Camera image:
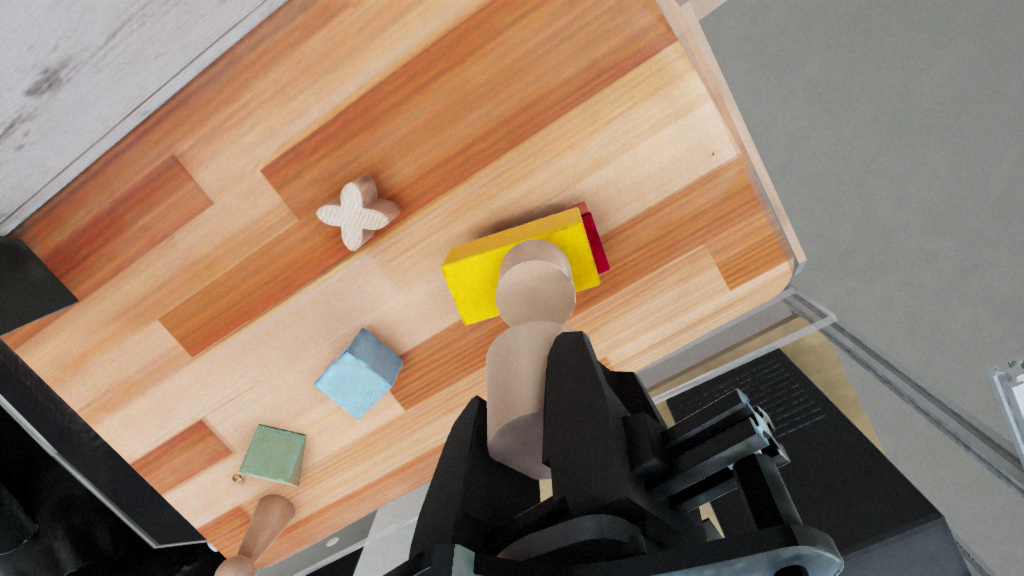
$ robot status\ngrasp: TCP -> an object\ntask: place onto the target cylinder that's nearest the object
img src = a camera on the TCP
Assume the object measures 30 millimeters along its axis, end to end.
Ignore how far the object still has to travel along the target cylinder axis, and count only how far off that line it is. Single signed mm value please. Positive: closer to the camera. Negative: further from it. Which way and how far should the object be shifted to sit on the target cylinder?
3.1
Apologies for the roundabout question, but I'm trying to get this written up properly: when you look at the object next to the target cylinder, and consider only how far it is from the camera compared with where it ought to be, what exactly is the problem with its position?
It's too far from the camera
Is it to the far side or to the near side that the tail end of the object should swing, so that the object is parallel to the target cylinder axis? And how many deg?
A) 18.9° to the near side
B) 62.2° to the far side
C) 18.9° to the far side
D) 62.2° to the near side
A
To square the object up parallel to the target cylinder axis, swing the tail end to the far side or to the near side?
near side
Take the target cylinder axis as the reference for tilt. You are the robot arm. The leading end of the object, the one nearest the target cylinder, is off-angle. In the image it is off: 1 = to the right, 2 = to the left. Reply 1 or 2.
2
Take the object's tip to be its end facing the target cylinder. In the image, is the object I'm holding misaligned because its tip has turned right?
No
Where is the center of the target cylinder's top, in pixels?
(535, 299)
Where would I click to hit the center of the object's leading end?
(536, 357)
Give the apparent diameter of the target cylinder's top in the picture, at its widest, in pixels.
81
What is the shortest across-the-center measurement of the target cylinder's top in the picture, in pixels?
75
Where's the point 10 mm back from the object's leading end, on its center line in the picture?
(539, 383)
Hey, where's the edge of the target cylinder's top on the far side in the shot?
(536, 336)
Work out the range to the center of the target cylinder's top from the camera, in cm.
18.7 cm
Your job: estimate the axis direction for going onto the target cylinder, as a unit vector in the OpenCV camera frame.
[0.04, -0.34, 0.94]
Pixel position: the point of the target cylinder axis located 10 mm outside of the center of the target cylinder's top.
(535, 309)
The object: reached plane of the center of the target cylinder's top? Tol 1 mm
no
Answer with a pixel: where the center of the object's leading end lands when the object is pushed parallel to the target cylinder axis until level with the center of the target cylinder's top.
(536, 307)
